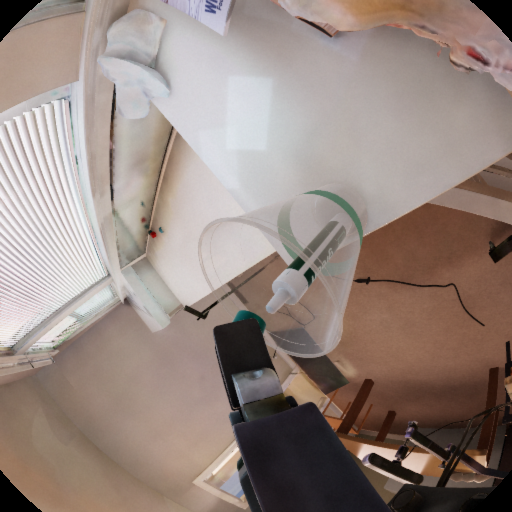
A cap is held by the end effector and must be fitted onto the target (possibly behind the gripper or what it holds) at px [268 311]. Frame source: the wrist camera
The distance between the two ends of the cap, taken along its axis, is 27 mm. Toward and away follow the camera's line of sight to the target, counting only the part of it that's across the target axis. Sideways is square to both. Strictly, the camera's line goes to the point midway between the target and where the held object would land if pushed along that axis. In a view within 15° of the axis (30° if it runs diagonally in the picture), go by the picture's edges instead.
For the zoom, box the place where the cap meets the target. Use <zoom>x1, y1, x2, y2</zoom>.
<zoom>210, 280, 310, 380</zoom>
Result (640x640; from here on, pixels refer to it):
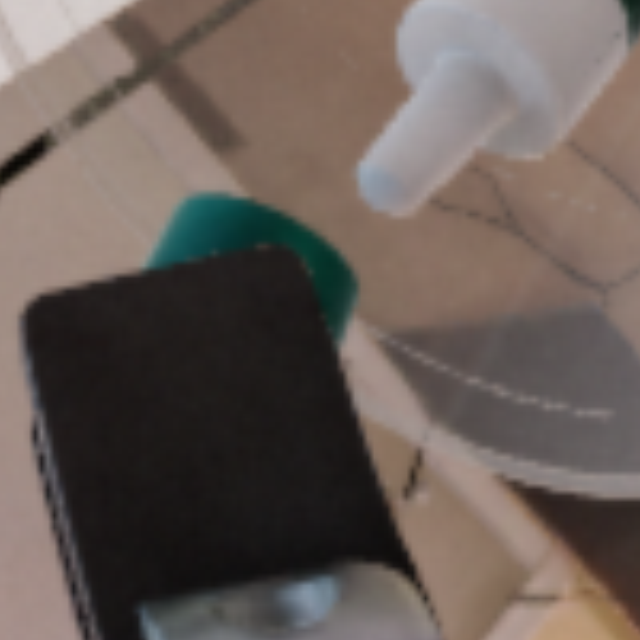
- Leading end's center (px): x=268, y=250
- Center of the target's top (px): x=374, y=201
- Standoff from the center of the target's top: 7 mm
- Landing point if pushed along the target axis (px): x=322, y=193
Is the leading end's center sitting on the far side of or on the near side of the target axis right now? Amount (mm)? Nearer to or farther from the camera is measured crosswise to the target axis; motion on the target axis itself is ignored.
Far side, 5 mm
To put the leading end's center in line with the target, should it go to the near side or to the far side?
Near side
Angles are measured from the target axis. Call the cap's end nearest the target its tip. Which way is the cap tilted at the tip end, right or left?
Left
